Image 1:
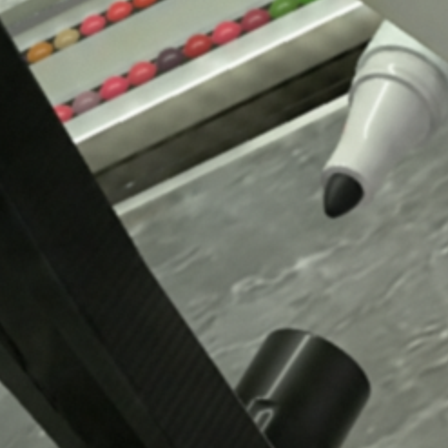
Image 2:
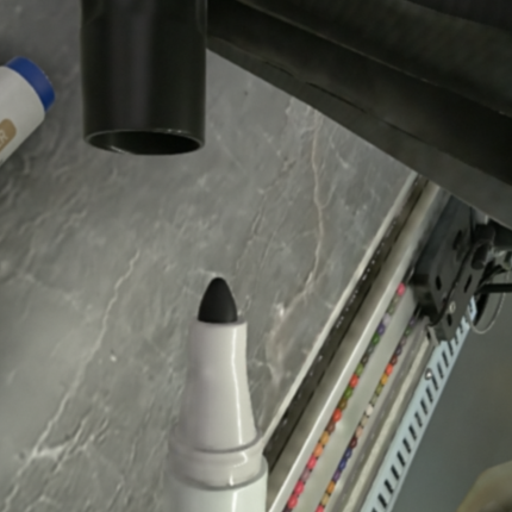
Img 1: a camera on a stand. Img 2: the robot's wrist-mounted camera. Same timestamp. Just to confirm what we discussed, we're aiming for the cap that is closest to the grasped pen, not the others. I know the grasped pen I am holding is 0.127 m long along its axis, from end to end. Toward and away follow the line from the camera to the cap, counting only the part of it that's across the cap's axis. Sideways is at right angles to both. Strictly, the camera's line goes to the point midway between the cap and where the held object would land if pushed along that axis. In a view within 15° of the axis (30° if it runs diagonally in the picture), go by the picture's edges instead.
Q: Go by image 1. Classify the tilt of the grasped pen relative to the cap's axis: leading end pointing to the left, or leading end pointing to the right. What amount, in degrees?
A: 1° right
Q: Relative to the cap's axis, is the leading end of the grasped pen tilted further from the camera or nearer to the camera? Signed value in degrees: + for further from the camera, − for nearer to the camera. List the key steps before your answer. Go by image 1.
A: Leading end at (329, 215)
30 mm back along its center line: (422, 60)
If it were straight, that would be at (434, 47)
The difference has a component of 16.1 px further from the camera
At about 5.24 px/mm, that's 16.1 / 5.24 = 3.1 mm
Its back end leans asin(3.1 / 30) = 6° that way, so its leading end points nearer to the camera
Answer: -6
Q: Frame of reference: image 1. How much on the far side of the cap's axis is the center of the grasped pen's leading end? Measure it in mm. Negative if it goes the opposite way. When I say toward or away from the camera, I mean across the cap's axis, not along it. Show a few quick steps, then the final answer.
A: Image 1: leading end at (329, 215), cap at (317, 367)
Image 2: leading end at (218, 277), cap at (144, 144)
Let g be the gap along the axis, d the offset away from image 1's camera, and s the offset to the right in image 1
s ≈ -8.2 mm
In image 1 it looks 16.1 mm out along the axis: 0.88 g - 0.48 d - 0.01 s = 16.1
In image 2 it looks 13.2 mm out along the axis: 0.98 g + 0.19 d = 13.2
Solving: g = 14.7 mm, d = -6.4 mm
Answer: -6.4
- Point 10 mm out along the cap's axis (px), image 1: (355, 305)
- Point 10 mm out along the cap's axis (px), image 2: (146, 233)
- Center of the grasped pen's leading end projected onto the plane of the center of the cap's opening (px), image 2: (221, 134)
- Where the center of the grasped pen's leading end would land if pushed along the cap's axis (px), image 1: (271, 307)
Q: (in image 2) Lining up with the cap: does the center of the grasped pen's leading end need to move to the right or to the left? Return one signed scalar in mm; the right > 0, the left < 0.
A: -8.5
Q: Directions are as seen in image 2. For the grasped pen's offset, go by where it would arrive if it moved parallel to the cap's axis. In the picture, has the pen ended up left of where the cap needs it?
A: No
